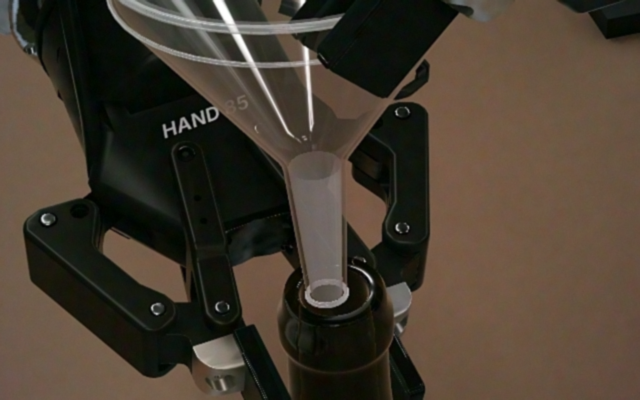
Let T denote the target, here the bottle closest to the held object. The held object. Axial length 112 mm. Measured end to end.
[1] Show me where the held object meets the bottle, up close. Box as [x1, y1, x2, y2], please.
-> [240, 130, 510, 400]
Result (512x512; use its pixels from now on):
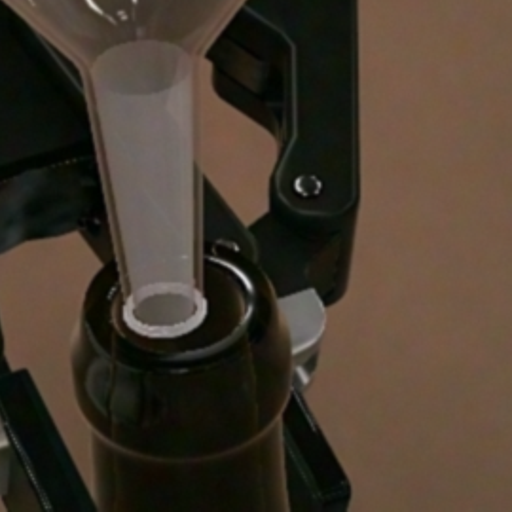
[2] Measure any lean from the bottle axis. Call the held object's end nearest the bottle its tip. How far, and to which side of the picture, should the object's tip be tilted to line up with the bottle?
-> 2° to the left
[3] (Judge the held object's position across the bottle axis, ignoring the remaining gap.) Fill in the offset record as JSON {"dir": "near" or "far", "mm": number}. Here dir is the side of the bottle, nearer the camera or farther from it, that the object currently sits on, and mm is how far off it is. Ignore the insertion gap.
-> {"dir": "near", "mm": 6.5}
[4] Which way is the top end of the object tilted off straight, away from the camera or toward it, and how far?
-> Away from the camera, 7 degrees
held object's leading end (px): [165, 314]
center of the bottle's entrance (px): [177, 302]
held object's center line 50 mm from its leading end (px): [137, 22]
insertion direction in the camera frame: [0.04, 0.75, 0.66]
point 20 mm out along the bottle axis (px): [172, 201]
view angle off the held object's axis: 54°
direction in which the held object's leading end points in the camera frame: [0.08, 0.83, 0.55]
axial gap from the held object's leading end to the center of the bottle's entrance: 4.0 mm
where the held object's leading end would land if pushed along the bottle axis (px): [166, 334]
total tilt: 8°
